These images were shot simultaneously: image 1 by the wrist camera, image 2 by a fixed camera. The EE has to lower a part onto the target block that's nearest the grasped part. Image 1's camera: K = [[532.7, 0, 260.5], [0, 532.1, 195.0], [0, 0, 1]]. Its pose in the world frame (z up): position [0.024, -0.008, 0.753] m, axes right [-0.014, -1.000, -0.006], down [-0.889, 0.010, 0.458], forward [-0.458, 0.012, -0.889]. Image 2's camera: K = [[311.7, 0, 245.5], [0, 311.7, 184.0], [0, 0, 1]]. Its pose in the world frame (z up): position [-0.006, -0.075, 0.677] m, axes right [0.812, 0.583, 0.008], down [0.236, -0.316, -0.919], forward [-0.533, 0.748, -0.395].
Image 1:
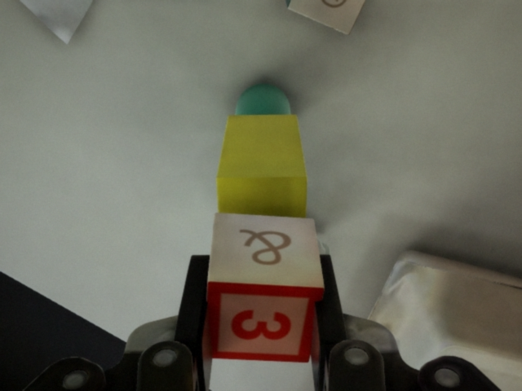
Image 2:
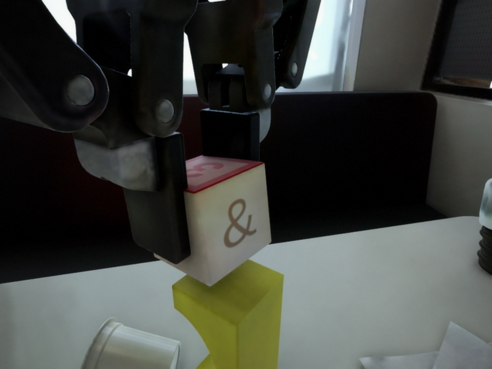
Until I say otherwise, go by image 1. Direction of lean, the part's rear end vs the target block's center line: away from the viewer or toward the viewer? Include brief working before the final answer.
Leading end at (260, 252)
30 mm back along its center line: (261, 325)
If it were straight, that would be at (259, 314)
The difference has a component of 11.1 px away from the viewer
At about 2.92 px/mm, that's 11.1 / 2.92 = 3.8 mm
Its rear end leans asin(3.8 / 30) = 7° that way, so its leading end points toward the viewer
Answer: Away
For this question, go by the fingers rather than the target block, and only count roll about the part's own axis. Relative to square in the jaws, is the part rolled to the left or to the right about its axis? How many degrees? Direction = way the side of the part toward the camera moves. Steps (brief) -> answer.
Across its leading end, its midline runs from (212, 249) to (307, 255)
Square in the fingers, that would run from (212, 253) to (307, 251)
So it's rolled about 5° to the right
Answer: Right, 5°
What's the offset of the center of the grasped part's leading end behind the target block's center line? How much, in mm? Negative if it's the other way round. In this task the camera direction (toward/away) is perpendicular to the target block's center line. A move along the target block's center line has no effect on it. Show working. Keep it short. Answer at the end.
Image 1: leading end at (260, 252), target block at (262, 217)
Image 2: leading end at (213, 249), target block at (229, 279)
Let g be the gap along the axis, d the offset away from image 1's camera, and s the offset to the right in image 1
s ≈ -0.5 mm
In image 1 it looks 11.2 mm out along the axis: 0.49 g + 0.87 d = 11.2
In image 2 it looks 10.5 mm out along the axis: 0.76 g + 0.42 d - 0.49 s = 10.5
Solving: g = 9.3 mm, d = 7.7 mm
Answer: 7.7
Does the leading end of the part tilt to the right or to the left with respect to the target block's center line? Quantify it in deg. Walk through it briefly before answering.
Leading end at (260, 252)
30 mm back along its center line: (261, 325)
If it were straight, that would be at (259, 314)
The difference has a component of 2.1 px to the right
At about 3.74 px/mm, that's 2.1 / 3.74 = 0.6 mm
Its rear end leans asin(0.6 / 30) = 1° that way, so its leading end points to the left
Answer: Left, 1°
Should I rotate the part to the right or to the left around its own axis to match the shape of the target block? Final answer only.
Left
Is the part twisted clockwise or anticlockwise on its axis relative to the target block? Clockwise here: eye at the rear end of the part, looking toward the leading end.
Clockwise
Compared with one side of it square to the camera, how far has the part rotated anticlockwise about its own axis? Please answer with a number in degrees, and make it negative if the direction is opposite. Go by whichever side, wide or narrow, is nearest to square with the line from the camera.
-6
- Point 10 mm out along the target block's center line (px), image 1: (262, 233)
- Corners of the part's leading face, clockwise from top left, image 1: (214, 211), (314, 217), (301, 289), (211, 284)
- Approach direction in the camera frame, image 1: [0.01, -0.46, 0.89]
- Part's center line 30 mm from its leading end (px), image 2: (200, 169)
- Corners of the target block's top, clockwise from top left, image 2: (170, 286), (223, 246), (285, 274), (237, 326)
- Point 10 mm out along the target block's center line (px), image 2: (229, 256)
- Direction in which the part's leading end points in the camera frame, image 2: [0.11, 0.94, 0.33]
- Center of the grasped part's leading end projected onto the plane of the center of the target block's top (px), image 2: (214, 270)
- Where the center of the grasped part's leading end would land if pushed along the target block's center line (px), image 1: (260, 237)
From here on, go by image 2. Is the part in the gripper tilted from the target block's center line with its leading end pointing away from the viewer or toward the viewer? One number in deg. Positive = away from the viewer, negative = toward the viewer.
-4
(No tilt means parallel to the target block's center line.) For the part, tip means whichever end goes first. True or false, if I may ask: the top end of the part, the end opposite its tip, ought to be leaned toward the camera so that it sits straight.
True
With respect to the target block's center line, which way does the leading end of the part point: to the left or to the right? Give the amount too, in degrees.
Right, 6°
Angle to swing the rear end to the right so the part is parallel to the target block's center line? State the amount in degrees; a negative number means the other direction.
6
